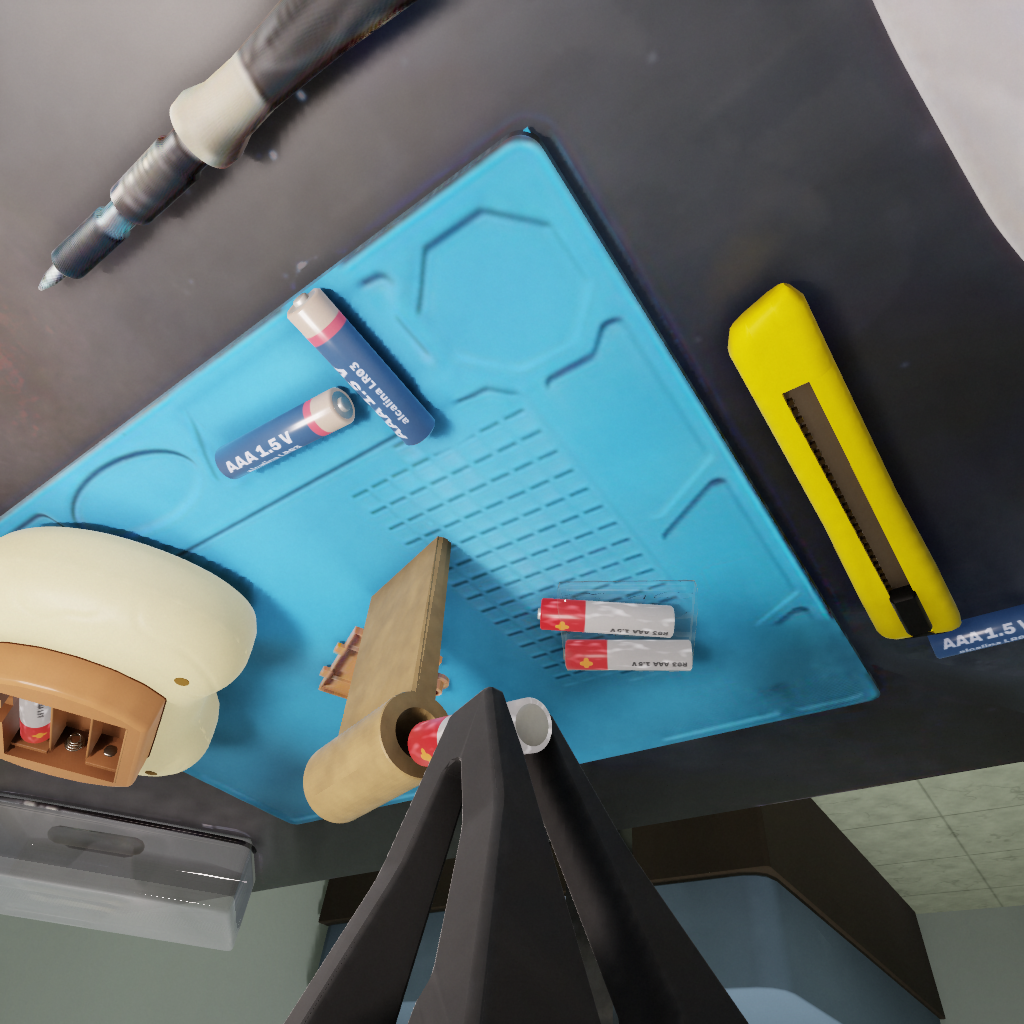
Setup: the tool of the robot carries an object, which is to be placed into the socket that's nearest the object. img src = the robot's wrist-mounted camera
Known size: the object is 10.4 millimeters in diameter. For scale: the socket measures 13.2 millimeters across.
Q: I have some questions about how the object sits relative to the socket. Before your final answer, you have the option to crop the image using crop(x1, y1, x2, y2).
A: crop(350, 670, 500, 820)
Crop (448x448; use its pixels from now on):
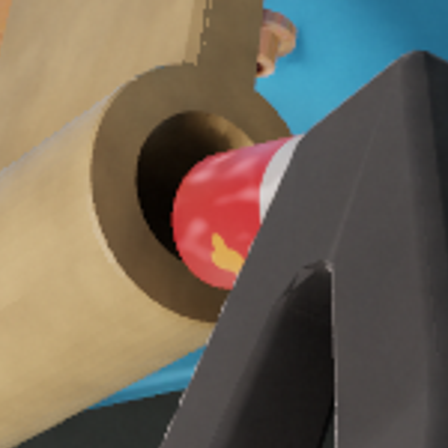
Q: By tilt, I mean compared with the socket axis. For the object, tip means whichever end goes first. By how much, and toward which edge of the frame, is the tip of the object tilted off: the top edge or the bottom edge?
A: 9° toward the top edge
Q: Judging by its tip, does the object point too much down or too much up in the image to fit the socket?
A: up
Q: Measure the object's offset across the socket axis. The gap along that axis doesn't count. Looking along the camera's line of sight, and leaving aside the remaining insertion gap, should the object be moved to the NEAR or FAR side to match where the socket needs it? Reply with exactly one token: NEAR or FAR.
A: FAR
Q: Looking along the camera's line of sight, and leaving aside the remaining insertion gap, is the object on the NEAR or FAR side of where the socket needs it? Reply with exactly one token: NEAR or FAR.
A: NEAR
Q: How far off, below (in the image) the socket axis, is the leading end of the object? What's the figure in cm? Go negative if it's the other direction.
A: 0.28
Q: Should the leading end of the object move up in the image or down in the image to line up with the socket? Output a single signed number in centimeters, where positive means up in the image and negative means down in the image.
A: 0.28
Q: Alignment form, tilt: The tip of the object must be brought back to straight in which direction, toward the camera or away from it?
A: The tip must be brought back 10° toward the camera.
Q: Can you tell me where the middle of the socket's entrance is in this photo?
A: (205, 189)
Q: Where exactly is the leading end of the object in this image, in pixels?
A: (221, 221)
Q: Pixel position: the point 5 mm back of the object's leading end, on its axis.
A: (251, 215)
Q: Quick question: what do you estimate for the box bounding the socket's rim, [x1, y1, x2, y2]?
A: [135, 111, 272, 270]
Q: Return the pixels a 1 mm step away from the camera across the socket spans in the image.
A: 10.0
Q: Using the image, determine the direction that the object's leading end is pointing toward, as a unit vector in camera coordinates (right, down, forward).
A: [-0.57, 0.34, 0.75]
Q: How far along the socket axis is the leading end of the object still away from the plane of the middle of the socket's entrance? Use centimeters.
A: 0.33 cm
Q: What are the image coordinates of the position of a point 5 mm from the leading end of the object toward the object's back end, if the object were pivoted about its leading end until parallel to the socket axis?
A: (254, 201)
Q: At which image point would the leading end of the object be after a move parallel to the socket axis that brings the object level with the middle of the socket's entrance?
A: (199, 233)
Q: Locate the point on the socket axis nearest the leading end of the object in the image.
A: (226, 176)
